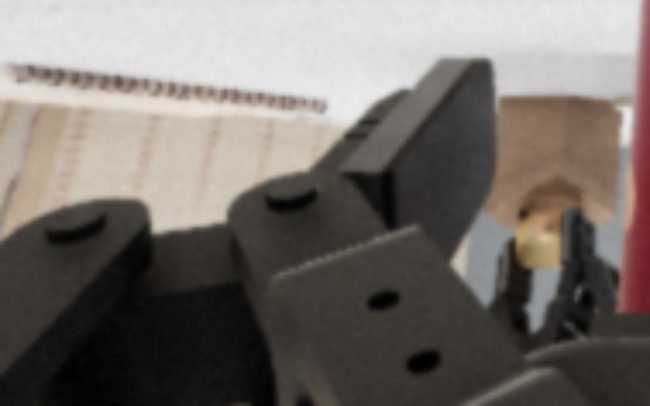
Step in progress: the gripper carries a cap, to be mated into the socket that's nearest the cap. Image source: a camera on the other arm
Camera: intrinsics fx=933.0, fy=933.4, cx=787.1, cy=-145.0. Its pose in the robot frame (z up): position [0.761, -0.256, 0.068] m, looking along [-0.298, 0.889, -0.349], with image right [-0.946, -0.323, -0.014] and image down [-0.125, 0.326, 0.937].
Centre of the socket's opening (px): (550, 214)
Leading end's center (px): (550, 227)
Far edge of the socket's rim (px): (549, 233)
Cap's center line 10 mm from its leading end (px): (549, 241)
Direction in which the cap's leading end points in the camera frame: [-0.16, -0.59, 0.79]
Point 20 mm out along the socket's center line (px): (549, 242)
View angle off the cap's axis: 57.3 degrees
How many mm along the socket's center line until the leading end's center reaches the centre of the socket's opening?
Can't tell exactly from this far: probably 0 to 58 mm. A closer look would settle it.
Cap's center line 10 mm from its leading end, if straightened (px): (549, 241)
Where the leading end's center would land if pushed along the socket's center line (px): (550, 214)
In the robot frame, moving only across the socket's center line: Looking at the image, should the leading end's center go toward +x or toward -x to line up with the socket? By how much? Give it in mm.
Hard to tell from this view: somewhere between 8 mm -x and 2 mm +x. I'd look again from closer, or from another side.
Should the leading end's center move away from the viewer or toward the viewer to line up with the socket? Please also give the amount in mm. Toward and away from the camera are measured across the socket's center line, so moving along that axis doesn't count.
Can't tell exactly from this view: somewhere between 5 mm toward and 11 mm away. A closer look or another angle would help.
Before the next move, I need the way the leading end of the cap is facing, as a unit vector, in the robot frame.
[-0.01, 0.56, -0.83]
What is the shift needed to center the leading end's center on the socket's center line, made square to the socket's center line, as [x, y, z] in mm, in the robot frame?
[0.0, -0.3, -0.2]
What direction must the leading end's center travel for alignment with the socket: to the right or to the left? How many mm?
0 mm
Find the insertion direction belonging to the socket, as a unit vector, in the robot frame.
[-0.02, 0.58, -0.82]
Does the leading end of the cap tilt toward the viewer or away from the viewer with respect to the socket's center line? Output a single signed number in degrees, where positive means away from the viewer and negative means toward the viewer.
-0.9
